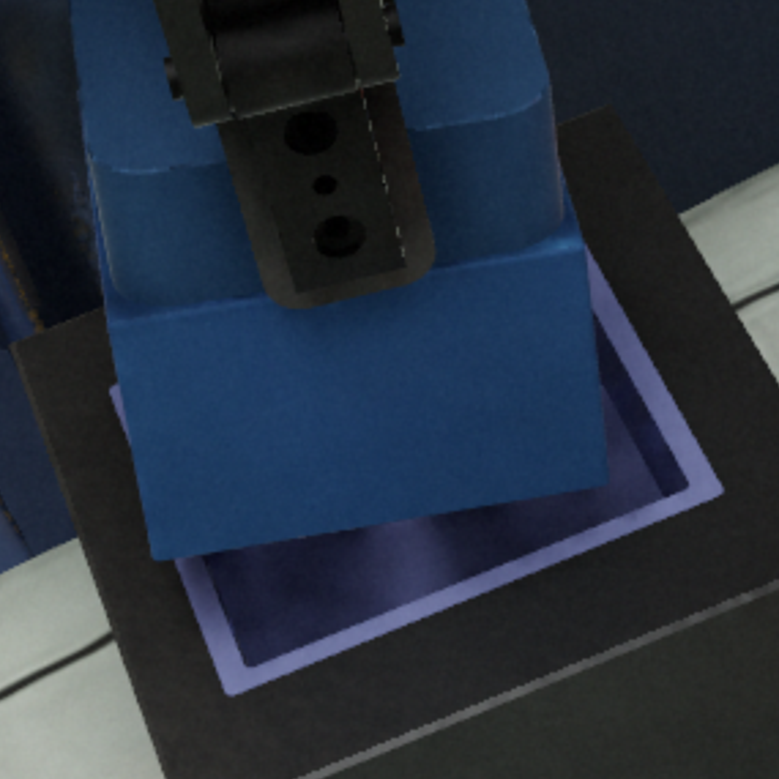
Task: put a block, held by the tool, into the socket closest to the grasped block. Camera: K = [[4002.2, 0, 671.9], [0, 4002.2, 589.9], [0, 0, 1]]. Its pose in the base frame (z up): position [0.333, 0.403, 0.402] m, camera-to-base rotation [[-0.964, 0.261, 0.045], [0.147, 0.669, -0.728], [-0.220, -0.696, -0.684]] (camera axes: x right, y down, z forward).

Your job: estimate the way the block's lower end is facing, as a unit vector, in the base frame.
[0.16, 0.09, -0.98]
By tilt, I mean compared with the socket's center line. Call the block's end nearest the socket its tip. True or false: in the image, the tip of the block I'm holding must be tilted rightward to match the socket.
True
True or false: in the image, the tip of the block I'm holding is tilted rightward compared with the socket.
False
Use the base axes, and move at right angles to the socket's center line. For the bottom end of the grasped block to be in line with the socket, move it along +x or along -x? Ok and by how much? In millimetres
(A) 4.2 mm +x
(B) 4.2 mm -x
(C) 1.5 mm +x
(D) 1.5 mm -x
B
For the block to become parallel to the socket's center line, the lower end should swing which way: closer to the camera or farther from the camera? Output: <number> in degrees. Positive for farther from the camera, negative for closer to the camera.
4
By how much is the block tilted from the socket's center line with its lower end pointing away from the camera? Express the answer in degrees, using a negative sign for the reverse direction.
-4
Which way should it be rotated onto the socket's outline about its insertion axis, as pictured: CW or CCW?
CCW
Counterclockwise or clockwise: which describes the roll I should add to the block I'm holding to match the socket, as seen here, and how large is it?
Counterclockwise, 8°.
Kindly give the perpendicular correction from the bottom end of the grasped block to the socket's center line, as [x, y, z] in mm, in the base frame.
[-4.2, -0.1, 0.0]
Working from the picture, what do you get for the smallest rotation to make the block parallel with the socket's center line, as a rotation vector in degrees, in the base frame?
[-5, 9, 0]
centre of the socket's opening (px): (404, 438)
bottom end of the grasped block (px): (356, 396)
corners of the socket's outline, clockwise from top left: (136, 392), (547, 227), (691, 487), (246, 670)
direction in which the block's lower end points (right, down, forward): [0.07, 0.79, 0.61]
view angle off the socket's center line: 50 degrees
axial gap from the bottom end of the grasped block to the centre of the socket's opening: 9.6 mm
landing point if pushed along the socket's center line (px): (375, 446)
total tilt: 11 degrees
